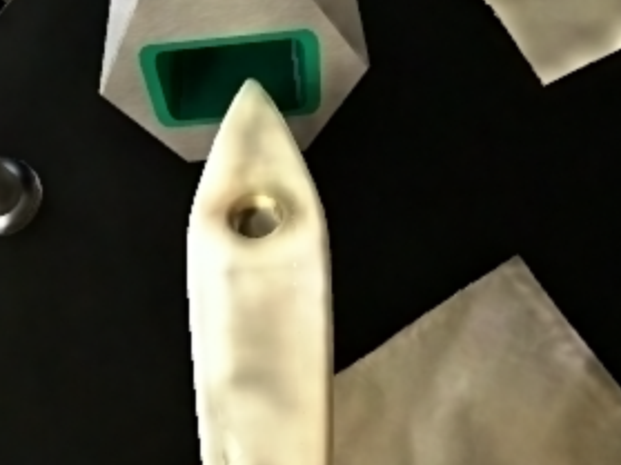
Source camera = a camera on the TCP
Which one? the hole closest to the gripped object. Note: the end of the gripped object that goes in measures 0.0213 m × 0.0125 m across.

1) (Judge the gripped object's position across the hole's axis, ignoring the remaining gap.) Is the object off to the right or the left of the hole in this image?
The right
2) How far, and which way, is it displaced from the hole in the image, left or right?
3 mm right
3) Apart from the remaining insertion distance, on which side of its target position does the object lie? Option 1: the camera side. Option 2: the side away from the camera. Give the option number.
2
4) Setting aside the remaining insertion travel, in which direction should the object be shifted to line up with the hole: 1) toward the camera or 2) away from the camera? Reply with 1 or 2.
1
